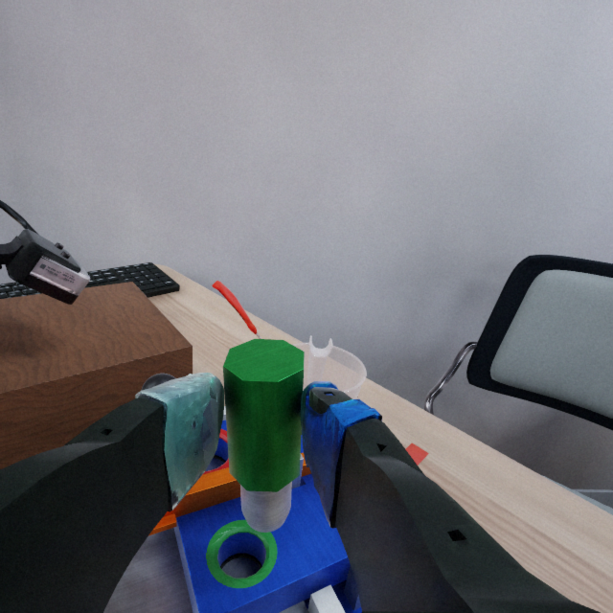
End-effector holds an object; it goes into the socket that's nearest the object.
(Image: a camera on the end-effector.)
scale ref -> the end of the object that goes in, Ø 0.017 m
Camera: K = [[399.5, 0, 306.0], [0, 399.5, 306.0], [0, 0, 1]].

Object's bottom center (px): (266, 513)
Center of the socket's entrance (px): (242, 551)
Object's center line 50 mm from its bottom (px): (265, 397)
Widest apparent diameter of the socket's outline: 53 px
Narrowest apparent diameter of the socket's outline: 49 px
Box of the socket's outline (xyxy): [216, 527, 267, 577]
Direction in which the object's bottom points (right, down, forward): [-0.04, 0.91, 0.42]
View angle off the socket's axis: 34 deg
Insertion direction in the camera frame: [-0.11, 0.91, 0.41]
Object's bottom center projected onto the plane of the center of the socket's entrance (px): (261, 564)
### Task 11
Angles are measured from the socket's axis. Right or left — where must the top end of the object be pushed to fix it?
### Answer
It must be pushed to the right.
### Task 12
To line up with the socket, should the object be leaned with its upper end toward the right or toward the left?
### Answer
Its upper end should be leaned toward the right.
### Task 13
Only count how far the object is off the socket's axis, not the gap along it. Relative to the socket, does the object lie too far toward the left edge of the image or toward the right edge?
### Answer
It lies too far toward the right edge.
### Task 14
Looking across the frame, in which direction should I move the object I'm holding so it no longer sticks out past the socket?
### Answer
To the left.
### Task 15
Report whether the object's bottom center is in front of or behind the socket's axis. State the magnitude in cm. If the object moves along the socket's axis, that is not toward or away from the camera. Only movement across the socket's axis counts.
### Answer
In front, 0.47 cm
